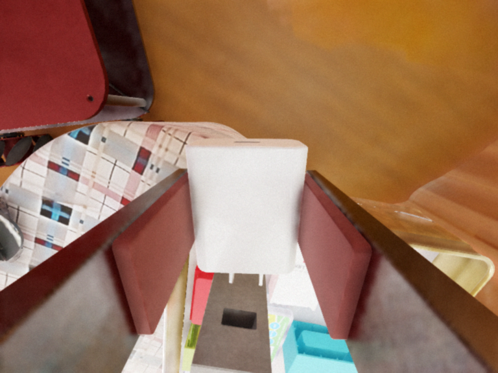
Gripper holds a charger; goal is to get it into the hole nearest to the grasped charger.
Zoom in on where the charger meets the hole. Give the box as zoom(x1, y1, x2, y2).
zoom(90, 110, 340, 360)
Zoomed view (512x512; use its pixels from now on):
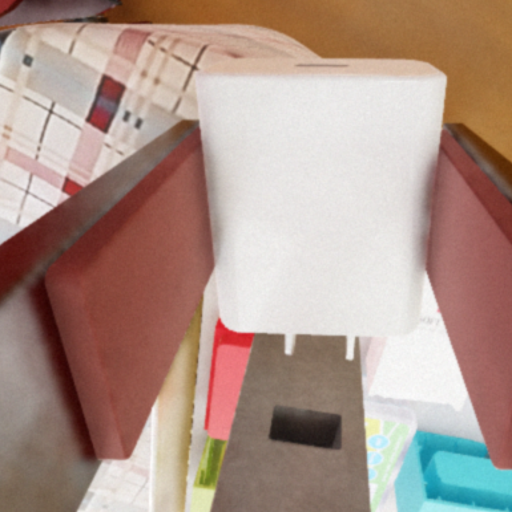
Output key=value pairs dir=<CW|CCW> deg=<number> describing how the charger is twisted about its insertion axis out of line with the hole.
dir=CW deg=3
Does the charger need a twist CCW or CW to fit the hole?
It needs a 3° twist CCW.
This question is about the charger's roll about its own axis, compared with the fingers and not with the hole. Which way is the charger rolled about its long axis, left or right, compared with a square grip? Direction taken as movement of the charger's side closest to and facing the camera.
left
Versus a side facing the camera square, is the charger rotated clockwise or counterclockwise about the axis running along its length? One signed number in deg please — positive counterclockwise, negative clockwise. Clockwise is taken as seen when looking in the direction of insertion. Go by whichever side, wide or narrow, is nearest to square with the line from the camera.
-5
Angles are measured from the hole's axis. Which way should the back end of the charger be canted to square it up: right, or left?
It should be canted right.
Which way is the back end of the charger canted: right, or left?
It's canted left.
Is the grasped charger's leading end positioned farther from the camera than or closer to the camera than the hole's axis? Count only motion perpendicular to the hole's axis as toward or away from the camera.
farther
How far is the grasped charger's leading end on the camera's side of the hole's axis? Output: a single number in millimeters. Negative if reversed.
-5
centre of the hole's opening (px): (306, 426)
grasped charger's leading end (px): (319, 352)
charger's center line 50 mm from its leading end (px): (320, 127)
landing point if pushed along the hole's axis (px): (306, 406)
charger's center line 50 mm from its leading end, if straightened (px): (373, 133)
